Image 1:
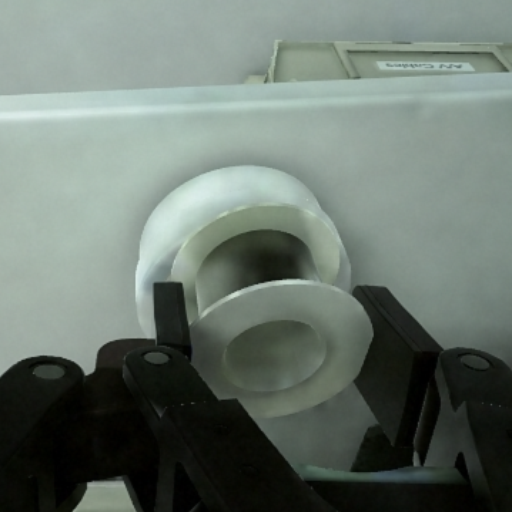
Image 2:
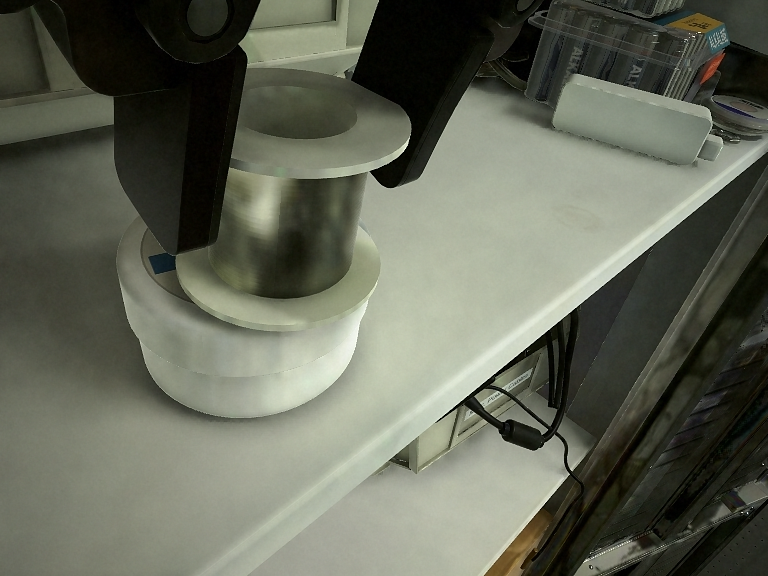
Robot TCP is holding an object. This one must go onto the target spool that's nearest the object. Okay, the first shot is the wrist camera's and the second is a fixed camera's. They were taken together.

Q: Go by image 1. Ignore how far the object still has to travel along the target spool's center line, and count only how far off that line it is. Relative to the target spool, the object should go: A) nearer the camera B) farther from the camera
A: B
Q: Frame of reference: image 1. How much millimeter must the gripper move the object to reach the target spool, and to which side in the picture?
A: 5 mm to the left
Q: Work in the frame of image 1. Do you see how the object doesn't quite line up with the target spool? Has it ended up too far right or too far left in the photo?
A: It's ended up too far right.
